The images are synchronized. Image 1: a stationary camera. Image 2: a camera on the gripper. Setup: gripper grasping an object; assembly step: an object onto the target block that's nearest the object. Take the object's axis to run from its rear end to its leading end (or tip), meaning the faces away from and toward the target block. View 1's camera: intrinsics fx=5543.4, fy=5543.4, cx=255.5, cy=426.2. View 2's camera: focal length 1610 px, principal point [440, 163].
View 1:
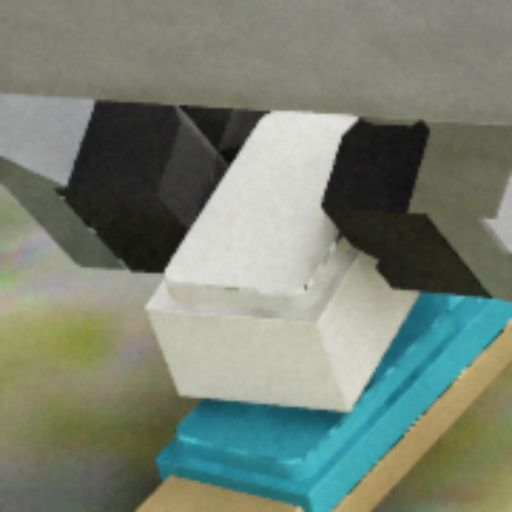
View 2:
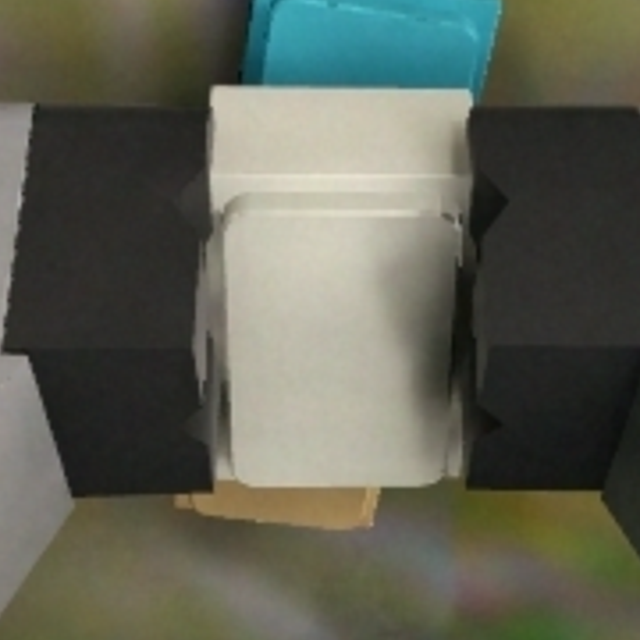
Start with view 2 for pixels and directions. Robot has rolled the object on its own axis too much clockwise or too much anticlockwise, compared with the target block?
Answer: anticlockwise

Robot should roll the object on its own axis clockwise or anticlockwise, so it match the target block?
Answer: clockwise

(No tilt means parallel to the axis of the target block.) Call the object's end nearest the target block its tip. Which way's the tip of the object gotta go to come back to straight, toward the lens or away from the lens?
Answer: Away
